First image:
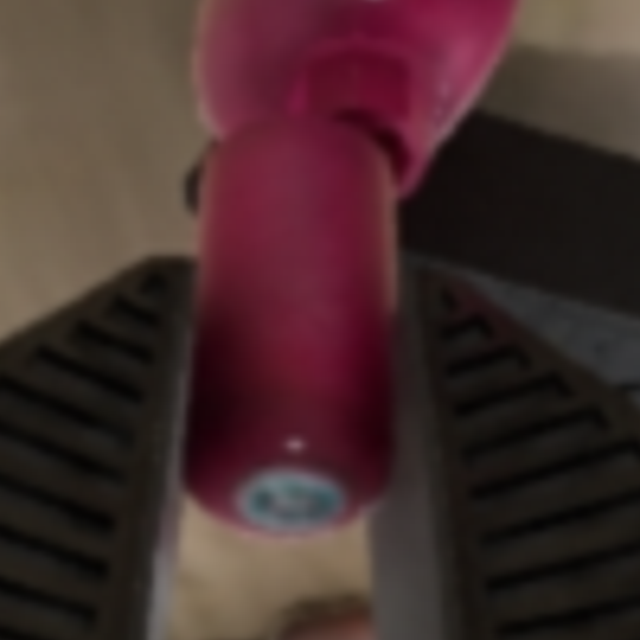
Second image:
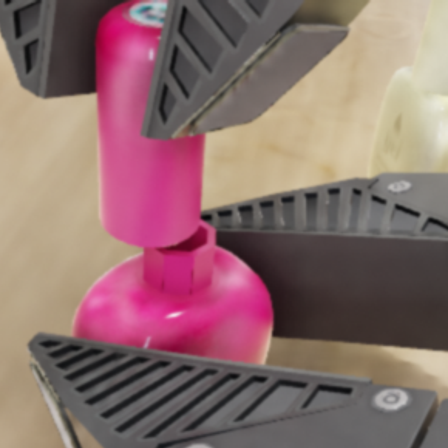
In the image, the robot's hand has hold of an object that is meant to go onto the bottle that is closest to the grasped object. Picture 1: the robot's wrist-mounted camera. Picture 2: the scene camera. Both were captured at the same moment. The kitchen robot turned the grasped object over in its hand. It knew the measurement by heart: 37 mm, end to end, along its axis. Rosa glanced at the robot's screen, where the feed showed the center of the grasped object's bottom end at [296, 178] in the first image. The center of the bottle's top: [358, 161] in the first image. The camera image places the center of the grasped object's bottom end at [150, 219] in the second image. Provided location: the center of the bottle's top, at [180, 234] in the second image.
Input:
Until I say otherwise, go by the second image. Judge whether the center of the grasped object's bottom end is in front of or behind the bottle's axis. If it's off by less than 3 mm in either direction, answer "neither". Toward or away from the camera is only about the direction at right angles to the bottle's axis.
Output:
neither

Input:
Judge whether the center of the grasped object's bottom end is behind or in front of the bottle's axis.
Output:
Behind

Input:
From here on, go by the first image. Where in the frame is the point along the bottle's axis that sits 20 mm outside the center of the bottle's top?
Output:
[357, 320]

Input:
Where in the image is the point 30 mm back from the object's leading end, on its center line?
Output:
[287, 436]

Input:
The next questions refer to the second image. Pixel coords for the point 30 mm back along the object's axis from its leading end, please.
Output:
[153, 56]

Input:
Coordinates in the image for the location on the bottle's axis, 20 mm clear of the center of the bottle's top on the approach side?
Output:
[186, 132]

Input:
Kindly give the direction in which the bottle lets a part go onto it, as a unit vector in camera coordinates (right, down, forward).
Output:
[-0.07, 0.72, 0.69]

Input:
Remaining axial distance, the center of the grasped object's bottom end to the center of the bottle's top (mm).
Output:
1.6 mm

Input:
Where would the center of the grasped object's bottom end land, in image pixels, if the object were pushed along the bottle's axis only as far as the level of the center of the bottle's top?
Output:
[150, 227]

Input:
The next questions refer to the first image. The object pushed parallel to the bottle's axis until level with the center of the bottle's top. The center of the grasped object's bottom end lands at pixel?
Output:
[297, 166]
